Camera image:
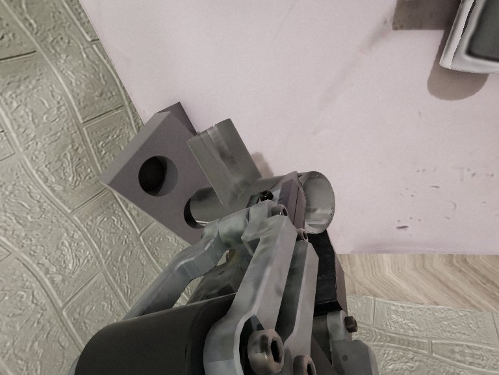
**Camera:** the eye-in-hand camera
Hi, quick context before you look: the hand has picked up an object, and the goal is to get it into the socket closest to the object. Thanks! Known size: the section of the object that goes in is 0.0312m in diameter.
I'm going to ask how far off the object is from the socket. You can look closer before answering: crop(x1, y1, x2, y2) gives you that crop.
crop(130, 100, 300, 270)
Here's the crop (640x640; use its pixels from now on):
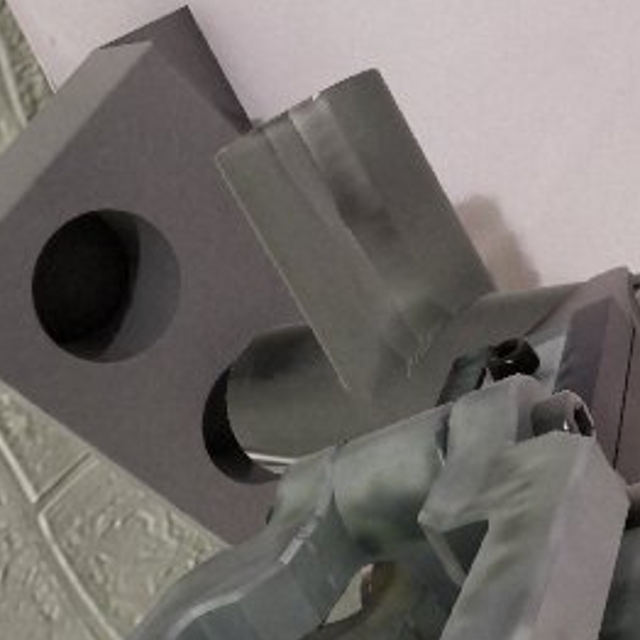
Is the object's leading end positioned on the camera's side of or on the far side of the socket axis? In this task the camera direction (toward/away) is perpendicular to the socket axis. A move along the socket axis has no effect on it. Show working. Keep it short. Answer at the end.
Leading end at [293, 398], socket at [264, 417]
Gap along the axis ≈ 32.1 mm
Pushed straight in, it lands at [219, 373]
Its miss has a component of 57.4 px towards the camera
Scale that way ≈ 3.68 px/mm
Offset = 57.4 / 3.68 = 15.6 mm
=> Camera's side
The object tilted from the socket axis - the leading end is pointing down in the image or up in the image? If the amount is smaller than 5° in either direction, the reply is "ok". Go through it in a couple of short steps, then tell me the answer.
Leading end at [293, 398]
30 mm back along its center line: [375, 395]
If it were straight, that would be at [377, 427]
The difference has a component of 29.0 px up in the image
At about 5.37 px/mm, that's 29.0 / 5.37 = 5.4 mm
Its back end leans asin(5.4 / 30) = 10° that way, so its leading end points down in the image
=> Down
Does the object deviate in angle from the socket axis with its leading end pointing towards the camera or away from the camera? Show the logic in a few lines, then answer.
Leading end at [293, 398]
30 mm back along its center line: [375, 395]
If it were straight, that would be at [377, 427]
The difference has a component of 11.1 px towards the camera
At about 4.21 px/mm, that's 11.1 / 4.21 = 2.6 mm
Its back end leans asin(2.6 / 30) = 5° that way, so its leading end points away from the camera
=> Away
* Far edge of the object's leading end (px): [353, 419]
